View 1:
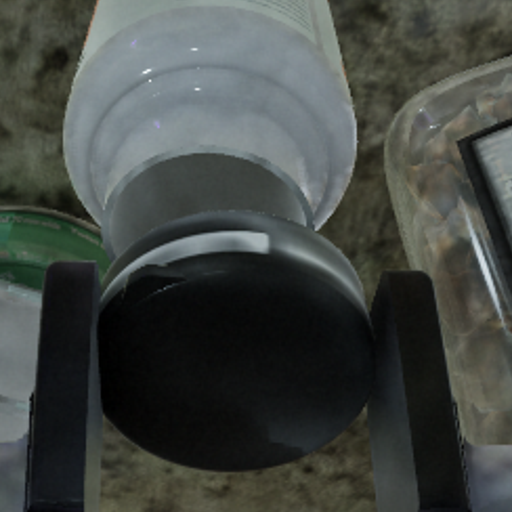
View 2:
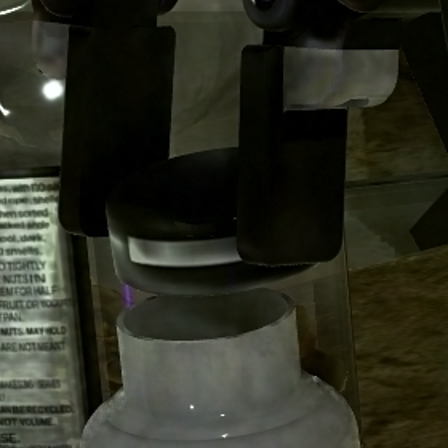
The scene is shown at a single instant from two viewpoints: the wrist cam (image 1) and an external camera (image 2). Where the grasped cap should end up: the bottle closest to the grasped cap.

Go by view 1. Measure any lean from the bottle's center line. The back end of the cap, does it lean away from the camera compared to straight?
No
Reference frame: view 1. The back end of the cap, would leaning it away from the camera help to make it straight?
Yes
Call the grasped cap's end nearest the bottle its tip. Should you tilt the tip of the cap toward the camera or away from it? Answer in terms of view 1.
toward
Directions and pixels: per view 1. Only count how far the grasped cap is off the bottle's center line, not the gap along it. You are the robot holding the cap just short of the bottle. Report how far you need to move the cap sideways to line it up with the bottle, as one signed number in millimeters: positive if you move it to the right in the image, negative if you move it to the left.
-3.5 mm
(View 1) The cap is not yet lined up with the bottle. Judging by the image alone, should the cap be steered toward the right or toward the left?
Toward the left
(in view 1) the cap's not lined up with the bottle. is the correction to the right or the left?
to the left
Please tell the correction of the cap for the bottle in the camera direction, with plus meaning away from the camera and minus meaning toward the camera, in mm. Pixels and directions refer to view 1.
-10.8 mm
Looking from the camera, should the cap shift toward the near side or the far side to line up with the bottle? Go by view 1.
Near side
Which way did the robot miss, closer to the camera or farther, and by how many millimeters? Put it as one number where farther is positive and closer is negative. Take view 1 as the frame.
+10.8 mm
